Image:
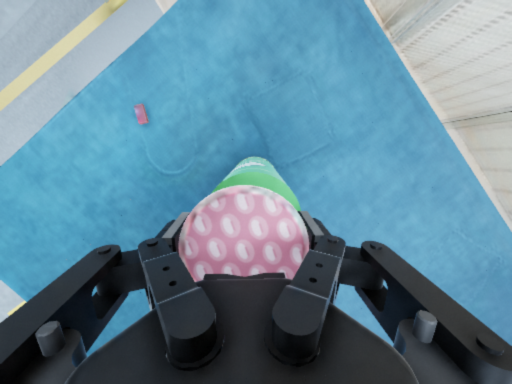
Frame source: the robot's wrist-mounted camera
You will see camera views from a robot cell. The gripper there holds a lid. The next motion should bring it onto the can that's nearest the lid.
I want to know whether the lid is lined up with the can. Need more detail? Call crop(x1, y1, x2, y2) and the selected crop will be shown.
crop(160, 120, 380, 340)
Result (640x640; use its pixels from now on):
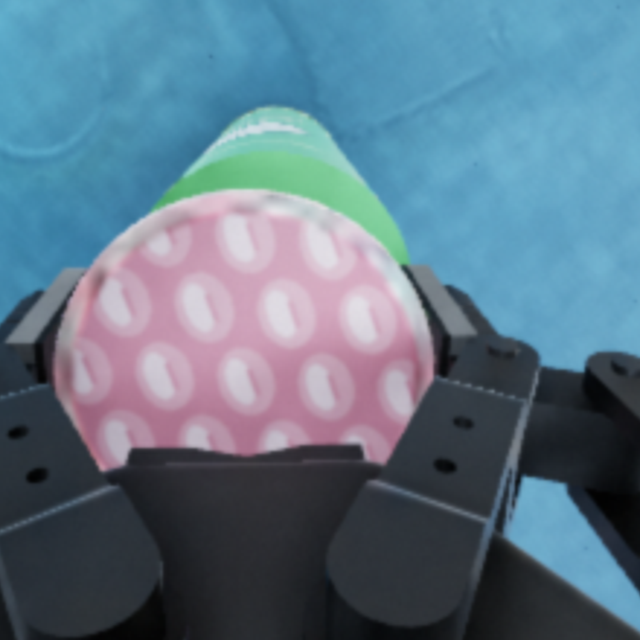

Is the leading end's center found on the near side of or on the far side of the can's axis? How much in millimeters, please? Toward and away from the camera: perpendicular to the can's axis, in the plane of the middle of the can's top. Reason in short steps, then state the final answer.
Leading end at (246, 372), can at (269, 295)
Gap along the axis ≈ 32.2 mm
Pushed straight on, it lands at (251, 316)
Its miss has a component of 21.5 px to the far side
Scale that way ≈ 4.04 px/mm
Offset = 21.5 / 4.04 = 5.3 mm
So: far side, 5.3 mm

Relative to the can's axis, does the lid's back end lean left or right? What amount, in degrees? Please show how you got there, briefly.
Leading end at (246, 372)
10 mm back along its center line: (246, 395)
If it were straight, that would be at (244, 396)
The difference has a component of 1.6 px right
At about 5.74 px/mm, that's 1.6 / 5.74 = 0.3 mm
Its back end leans asin(0.3 / 10) = 2° that way, so its leading end points left
So: right, 2°
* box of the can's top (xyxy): [124, 151, 412, 429]
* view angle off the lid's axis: 23°
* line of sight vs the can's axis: 17°
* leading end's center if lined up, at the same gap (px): (269, 346)
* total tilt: 2°
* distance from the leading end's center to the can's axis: 6.7 mm
